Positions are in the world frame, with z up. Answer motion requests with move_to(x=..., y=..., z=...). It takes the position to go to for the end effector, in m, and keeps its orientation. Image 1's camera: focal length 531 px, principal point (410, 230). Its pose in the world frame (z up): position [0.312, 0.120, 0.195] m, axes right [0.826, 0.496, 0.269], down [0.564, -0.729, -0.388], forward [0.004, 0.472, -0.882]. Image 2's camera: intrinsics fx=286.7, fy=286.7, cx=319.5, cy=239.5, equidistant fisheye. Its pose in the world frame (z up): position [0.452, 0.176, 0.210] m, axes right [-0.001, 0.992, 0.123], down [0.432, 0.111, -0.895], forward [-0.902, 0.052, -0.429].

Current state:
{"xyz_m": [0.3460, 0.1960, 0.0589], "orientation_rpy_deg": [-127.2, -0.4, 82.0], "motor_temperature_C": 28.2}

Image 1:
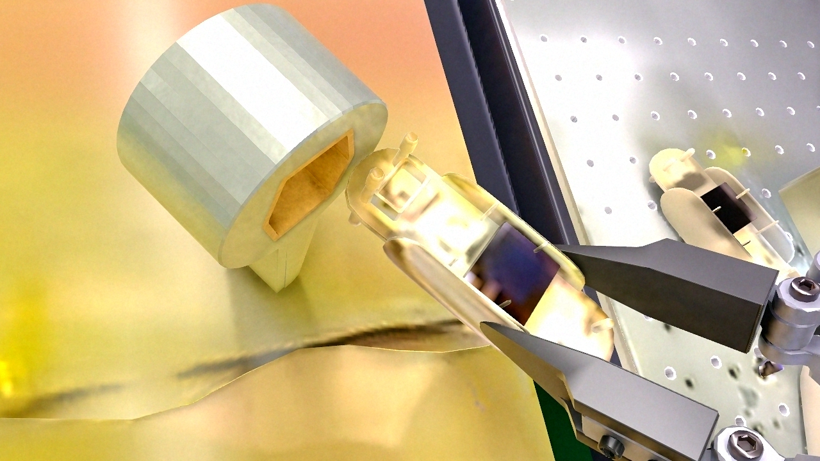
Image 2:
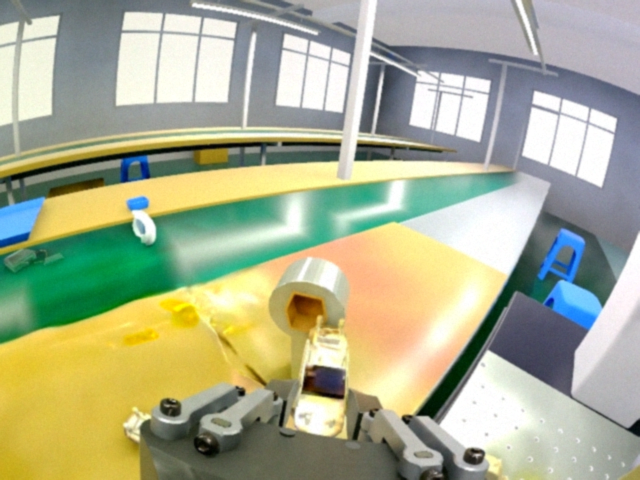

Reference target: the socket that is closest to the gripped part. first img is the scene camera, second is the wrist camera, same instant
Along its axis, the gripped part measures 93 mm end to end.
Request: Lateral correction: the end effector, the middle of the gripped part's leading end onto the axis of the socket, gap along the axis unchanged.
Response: move_to(x=0.3424, y=0.1772, z=0.0648)
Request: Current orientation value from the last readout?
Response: [-127.2, -0.4, 82.0]
